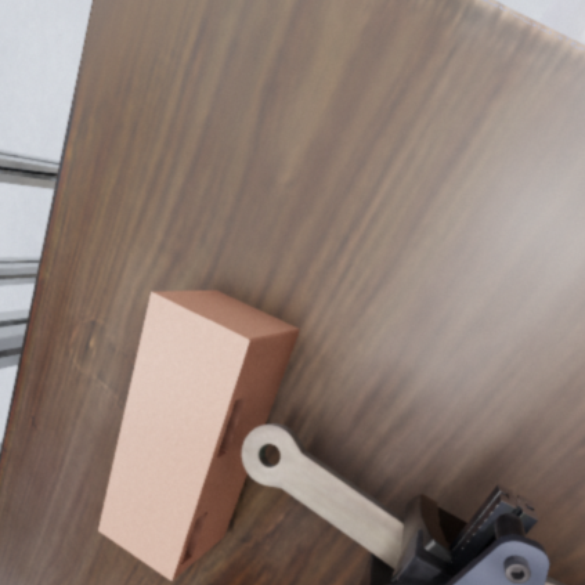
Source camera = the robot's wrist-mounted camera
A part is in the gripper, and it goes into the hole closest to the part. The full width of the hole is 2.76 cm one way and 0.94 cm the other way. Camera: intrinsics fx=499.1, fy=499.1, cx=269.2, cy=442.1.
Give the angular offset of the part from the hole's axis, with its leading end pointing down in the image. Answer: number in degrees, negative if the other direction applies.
-6

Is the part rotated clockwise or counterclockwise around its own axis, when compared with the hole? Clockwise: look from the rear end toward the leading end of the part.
Clockwise

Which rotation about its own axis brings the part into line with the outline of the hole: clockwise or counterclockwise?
Counterclockwise

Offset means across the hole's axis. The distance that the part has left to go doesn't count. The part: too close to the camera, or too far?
Too far

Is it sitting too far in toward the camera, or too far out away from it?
Too far out away from it

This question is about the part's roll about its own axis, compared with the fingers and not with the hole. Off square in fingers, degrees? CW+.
+12°

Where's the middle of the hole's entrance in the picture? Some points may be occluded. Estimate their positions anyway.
[231, 427]

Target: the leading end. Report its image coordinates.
[248, 438]

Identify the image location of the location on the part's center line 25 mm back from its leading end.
[296, 471]

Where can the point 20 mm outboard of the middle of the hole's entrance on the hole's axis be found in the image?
[271, 450]

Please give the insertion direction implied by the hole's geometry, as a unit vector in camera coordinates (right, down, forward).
[-0.84, -0.46, 0.28]

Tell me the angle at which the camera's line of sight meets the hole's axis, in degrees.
69

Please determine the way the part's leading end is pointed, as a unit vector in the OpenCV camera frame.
[-0.79, -0.54, 0.29]

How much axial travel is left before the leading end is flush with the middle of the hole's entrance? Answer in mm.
7.5 mm

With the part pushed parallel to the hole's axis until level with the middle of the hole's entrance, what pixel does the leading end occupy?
[233, 429]
